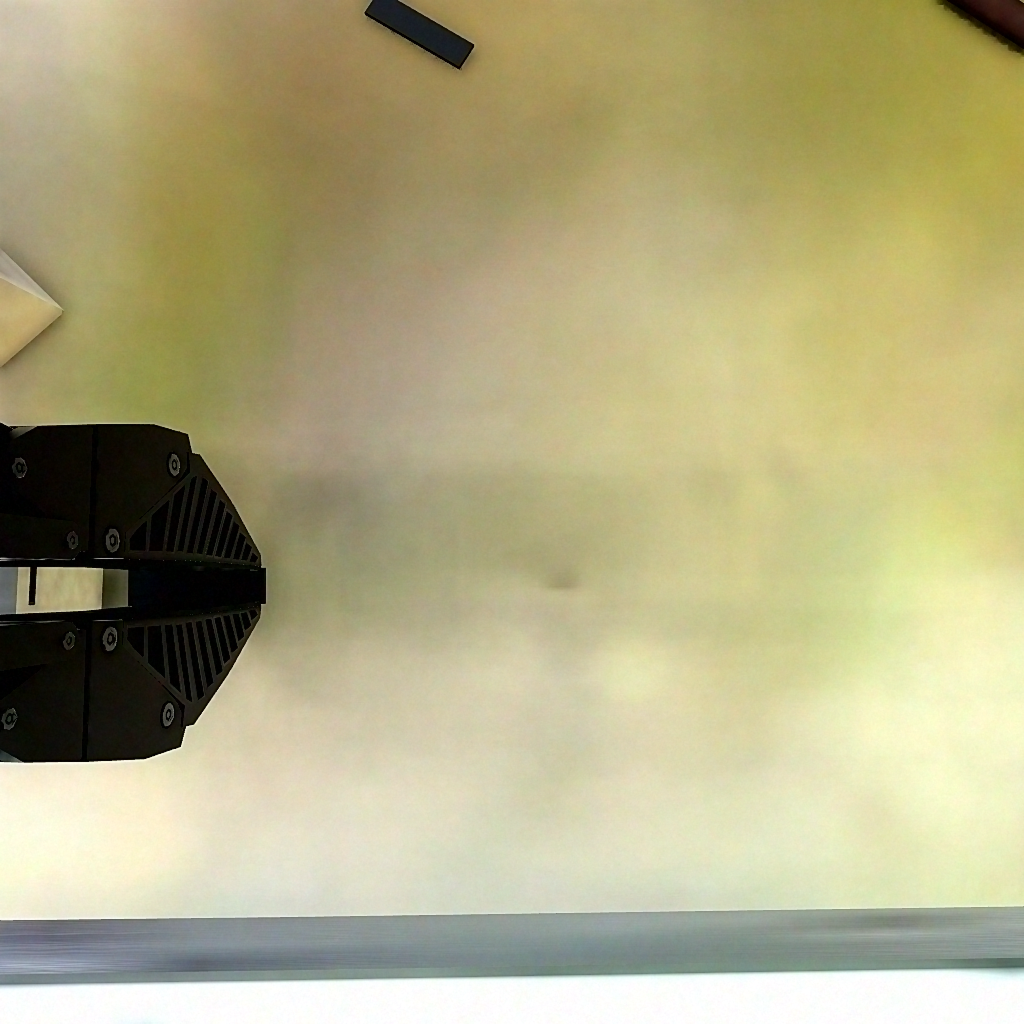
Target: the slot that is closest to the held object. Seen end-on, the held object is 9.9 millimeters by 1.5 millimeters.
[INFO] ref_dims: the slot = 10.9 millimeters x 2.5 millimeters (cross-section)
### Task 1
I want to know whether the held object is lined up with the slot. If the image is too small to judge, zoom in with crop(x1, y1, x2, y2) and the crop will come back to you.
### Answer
crop(0, 410, 360, 770)
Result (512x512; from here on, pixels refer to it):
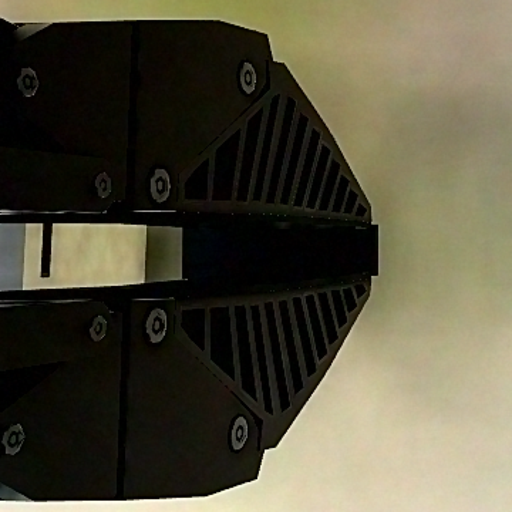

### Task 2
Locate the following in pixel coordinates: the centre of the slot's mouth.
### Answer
(46,244)

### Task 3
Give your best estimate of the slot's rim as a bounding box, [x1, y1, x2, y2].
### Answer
[41, 215, 52, 273]

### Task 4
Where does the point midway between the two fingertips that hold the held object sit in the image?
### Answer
(299,251)

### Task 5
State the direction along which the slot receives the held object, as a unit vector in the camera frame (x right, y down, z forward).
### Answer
[-1.00, 0.00, -0.03]

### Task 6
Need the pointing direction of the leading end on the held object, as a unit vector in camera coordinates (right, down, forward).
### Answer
[-1.00, 0.02, 0.03]

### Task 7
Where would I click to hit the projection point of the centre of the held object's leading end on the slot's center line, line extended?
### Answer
(174,243)

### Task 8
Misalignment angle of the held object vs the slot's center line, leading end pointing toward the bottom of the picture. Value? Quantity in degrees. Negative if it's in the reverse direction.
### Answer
+1

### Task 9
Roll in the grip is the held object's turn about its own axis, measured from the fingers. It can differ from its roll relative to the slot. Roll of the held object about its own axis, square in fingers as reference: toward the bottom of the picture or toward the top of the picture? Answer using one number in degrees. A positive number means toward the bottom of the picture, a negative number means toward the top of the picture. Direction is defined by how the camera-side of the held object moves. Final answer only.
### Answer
+2

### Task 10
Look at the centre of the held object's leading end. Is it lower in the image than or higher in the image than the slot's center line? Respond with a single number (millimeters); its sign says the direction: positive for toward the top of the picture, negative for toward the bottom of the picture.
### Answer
-2

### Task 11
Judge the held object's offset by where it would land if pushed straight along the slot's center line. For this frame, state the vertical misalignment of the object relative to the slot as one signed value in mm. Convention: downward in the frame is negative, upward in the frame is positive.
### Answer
-2 mm

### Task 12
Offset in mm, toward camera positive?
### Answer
-4 mm

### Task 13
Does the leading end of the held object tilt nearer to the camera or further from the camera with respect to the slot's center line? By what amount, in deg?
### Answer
Further, 3°

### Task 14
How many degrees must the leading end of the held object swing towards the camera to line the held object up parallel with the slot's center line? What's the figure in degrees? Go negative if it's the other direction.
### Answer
+3
